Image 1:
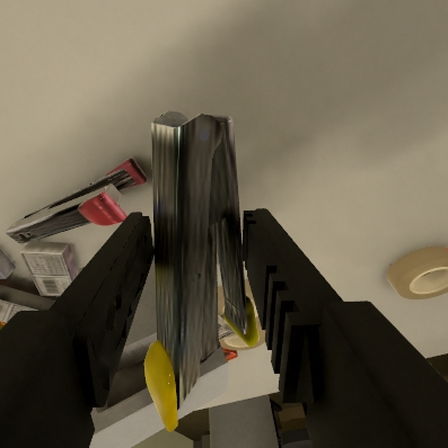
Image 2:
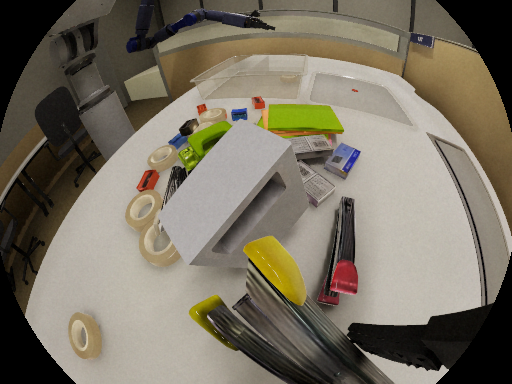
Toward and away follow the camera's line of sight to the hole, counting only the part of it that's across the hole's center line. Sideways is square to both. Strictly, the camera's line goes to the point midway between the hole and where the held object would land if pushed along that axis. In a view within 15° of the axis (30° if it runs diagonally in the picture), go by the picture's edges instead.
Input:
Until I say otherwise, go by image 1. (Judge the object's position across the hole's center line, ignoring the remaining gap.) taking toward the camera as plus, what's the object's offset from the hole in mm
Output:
+15.0 mm
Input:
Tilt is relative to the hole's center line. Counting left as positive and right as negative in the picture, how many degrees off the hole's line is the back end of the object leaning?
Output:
-3°
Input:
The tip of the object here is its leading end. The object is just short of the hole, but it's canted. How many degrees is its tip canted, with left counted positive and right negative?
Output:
+3°
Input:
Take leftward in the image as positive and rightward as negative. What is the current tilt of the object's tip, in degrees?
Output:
3°
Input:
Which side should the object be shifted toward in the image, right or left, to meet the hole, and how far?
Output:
Left, 21.9 mm
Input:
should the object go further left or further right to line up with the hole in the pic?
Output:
further left
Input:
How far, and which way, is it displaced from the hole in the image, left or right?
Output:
21.9 mm right
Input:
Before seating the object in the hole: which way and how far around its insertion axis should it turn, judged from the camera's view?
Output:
clockwise 15°
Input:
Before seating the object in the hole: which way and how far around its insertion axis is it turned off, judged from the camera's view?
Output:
counterclockwise 15°
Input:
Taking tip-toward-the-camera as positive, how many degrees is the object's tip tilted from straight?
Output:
8 degrees
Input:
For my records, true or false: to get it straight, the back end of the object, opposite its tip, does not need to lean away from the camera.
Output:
True
